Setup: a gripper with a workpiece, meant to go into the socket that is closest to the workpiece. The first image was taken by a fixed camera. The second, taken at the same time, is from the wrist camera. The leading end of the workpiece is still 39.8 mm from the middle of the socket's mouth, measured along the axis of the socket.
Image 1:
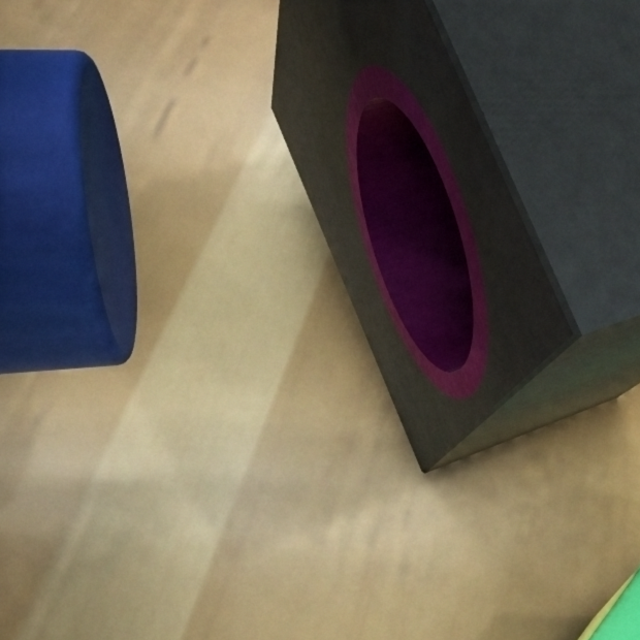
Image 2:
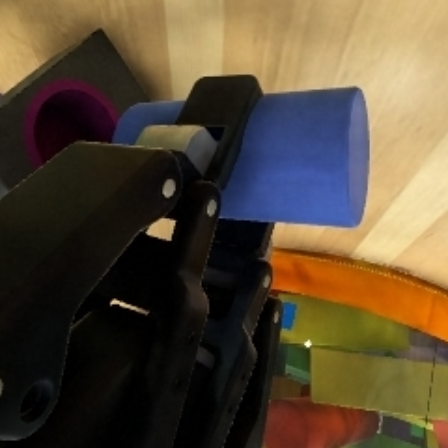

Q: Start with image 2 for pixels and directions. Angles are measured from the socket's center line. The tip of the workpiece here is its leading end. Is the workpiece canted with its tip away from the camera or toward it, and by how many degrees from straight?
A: Tip toward the camera, 10.4°

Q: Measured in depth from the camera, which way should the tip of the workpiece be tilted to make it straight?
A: Away from the camera

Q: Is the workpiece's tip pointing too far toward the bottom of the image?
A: No

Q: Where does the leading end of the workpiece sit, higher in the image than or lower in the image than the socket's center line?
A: Lower

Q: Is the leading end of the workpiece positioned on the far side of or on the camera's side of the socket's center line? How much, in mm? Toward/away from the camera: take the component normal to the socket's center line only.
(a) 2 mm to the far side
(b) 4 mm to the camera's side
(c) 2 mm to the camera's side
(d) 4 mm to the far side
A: b

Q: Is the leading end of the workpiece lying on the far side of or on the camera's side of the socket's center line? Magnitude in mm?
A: 4 mm to the camera's side
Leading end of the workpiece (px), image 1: (113, 213)
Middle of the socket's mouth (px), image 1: (410, 241)
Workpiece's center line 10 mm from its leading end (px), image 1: (28, 215)
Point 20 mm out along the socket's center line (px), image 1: (286, 276)
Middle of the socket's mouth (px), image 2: (79, 138)
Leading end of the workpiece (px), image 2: (142, 157)
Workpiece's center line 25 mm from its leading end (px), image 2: (203, 158)
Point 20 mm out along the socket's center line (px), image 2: (107, 128)
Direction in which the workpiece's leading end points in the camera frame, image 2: [-0.85, -0.02, 0.52]
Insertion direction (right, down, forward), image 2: [-0.71, 0.15, 0.69]
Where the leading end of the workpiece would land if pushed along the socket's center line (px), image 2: (82, 171)
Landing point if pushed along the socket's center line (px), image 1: (393, 146)

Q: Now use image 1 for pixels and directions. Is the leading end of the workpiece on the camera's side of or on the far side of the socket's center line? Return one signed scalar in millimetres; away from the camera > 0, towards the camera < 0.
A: -5

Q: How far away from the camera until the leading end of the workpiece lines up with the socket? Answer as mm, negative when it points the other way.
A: 5
